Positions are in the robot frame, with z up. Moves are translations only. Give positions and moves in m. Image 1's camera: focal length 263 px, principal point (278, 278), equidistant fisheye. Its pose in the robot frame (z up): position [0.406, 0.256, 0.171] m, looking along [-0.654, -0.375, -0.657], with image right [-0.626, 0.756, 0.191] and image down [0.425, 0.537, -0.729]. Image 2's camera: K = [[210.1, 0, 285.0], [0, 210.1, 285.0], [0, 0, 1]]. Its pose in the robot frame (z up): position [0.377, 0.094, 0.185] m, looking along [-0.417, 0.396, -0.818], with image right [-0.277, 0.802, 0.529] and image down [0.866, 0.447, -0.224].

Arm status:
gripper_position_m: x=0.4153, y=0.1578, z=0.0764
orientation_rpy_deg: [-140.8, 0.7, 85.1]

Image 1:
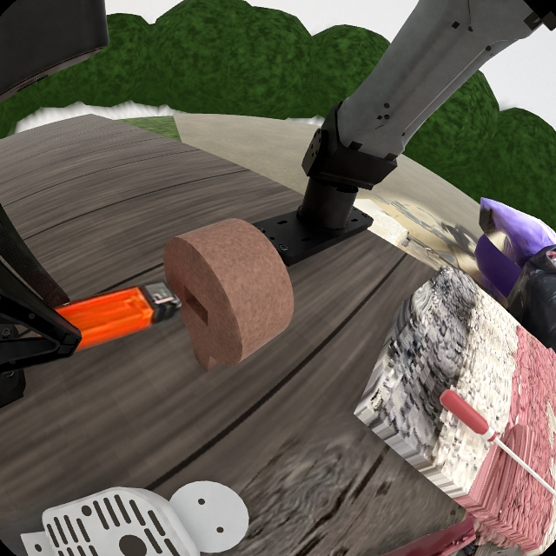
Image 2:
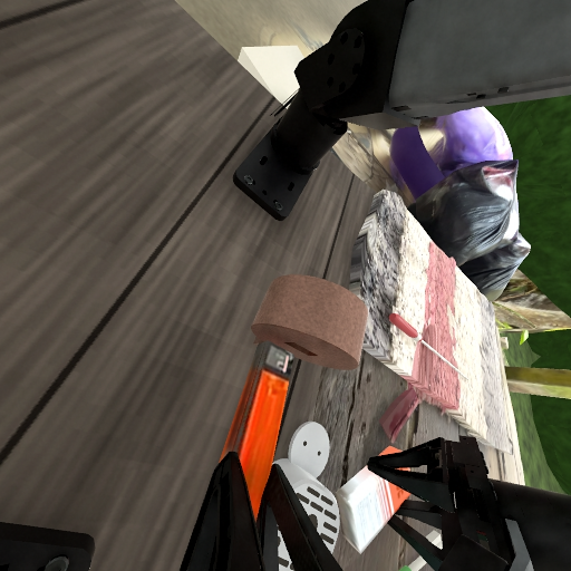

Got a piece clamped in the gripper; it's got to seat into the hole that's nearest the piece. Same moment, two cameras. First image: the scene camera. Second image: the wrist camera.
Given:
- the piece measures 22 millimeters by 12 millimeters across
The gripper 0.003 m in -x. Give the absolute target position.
x=0.4123, y=0.1578, z=0.0764
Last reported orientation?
[-140.8, 0.7, 85.1]
